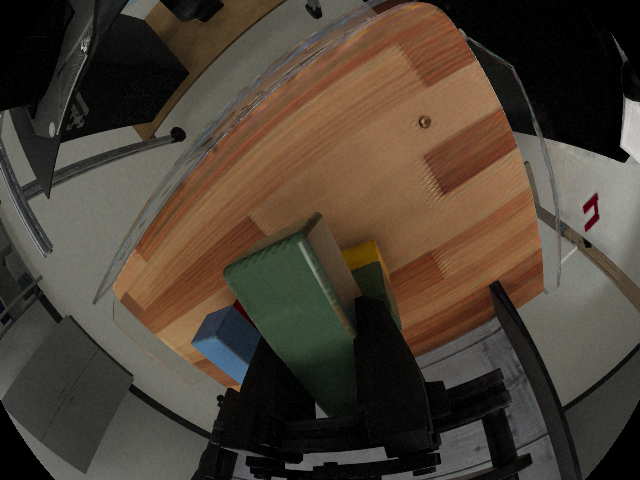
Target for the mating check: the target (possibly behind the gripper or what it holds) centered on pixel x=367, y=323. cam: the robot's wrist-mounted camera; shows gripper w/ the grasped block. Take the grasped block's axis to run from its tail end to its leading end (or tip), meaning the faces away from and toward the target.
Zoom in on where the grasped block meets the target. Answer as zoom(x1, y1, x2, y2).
zoom(180, 120, 480, 420)
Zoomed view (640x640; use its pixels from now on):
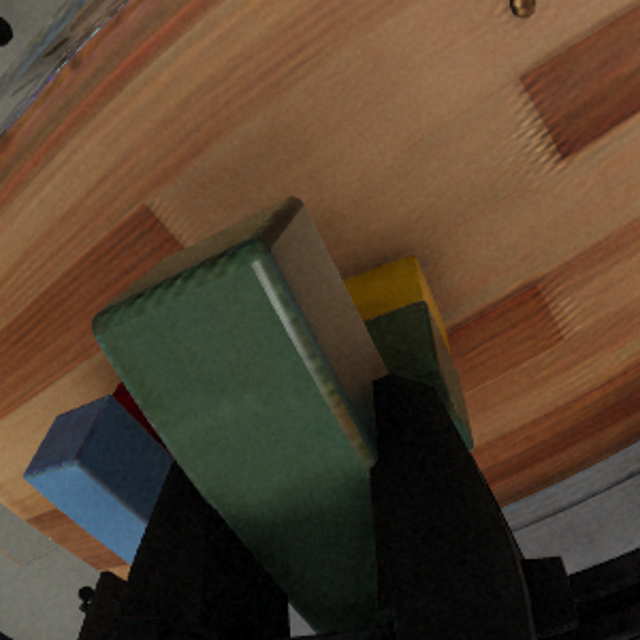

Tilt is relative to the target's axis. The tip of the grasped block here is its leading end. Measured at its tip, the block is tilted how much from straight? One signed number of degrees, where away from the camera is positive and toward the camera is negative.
+11.0°

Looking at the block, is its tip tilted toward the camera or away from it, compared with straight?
away

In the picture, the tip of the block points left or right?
right

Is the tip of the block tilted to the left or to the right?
The tip is tilted to the right.

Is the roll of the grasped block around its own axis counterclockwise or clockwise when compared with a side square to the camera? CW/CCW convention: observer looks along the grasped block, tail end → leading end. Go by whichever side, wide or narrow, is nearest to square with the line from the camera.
Counterclockwise

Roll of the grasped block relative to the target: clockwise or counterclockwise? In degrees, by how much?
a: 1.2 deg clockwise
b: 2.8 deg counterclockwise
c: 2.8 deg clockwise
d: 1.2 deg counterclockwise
c

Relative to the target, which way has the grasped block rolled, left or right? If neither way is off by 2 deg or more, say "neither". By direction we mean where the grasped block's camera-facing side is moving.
Right

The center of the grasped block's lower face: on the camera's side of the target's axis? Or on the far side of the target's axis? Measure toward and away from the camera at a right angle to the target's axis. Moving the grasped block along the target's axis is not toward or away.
Camera's side

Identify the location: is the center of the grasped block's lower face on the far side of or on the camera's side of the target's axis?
Camera's side
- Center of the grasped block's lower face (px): (333, 420)
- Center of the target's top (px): (400, 434)
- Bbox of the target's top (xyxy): [312, 367, 481, 485]
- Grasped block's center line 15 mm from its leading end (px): (323, 467)
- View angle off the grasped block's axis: 35.9 deg
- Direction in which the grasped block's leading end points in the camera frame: [0.17, -0.30, 0.94]
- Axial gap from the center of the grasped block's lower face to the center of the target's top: 8.6 mm
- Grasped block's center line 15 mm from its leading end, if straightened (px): (329, 478)
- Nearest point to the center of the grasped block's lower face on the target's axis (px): (403, 462)
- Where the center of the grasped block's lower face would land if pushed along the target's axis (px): (334, 391)
